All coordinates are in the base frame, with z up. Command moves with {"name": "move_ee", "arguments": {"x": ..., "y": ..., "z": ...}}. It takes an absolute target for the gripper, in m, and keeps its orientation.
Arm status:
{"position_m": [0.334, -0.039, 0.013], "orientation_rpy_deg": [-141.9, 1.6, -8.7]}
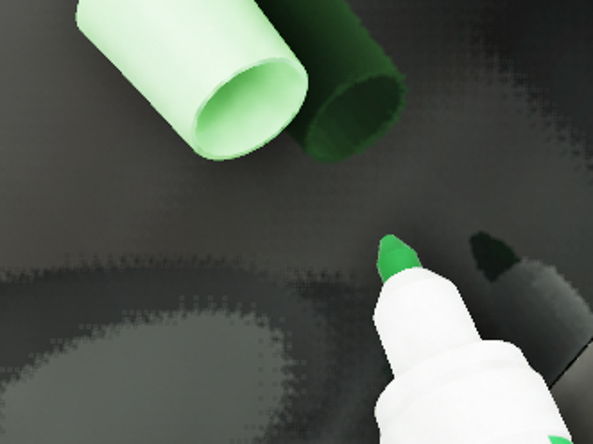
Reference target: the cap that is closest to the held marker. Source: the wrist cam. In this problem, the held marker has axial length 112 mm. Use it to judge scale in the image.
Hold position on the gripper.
{"name": "move_ee", "arguments": {"x": 0.334, "y": -0.039, "z": 0.013}}
